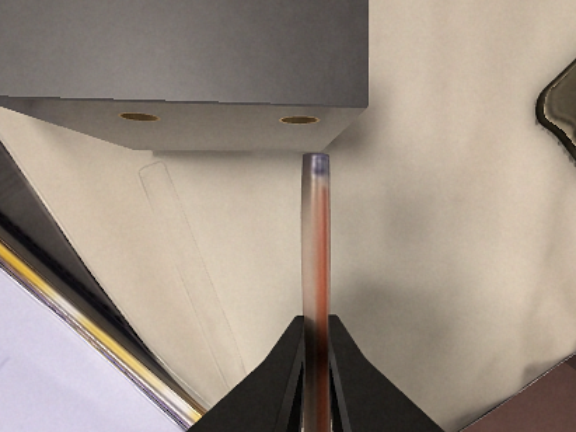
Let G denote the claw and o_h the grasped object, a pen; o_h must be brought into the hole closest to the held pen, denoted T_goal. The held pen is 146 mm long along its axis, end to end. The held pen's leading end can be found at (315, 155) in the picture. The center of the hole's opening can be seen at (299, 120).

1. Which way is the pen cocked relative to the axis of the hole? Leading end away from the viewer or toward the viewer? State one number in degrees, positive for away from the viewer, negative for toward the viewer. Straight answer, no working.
6
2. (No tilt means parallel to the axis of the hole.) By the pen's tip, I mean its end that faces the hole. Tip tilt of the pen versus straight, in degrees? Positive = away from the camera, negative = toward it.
+6°
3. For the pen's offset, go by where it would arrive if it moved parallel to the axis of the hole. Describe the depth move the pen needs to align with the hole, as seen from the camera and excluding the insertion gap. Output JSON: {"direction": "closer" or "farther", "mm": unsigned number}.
{"direction": "closer", "mm": 4}
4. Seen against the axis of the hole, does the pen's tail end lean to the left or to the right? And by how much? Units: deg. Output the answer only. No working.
left, 1 degree
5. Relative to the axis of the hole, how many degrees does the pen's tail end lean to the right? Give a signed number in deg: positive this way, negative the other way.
-1
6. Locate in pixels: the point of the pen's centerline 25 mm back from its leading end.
(316, 228)
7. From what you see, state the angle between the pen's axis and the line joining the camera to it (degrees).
77 degrees
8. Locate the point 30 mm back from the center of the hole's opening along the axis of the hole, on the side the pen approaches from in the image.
(302, 213)
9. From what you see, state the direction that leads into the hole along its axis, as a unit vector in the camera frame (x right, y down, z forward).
[-0.02, -0.99, -0.16]
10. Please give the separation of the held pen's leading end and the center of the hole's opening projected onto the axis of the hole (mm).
11 mm
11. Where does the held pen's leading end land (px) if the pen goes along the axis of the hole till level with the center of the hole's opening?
(315, 123)
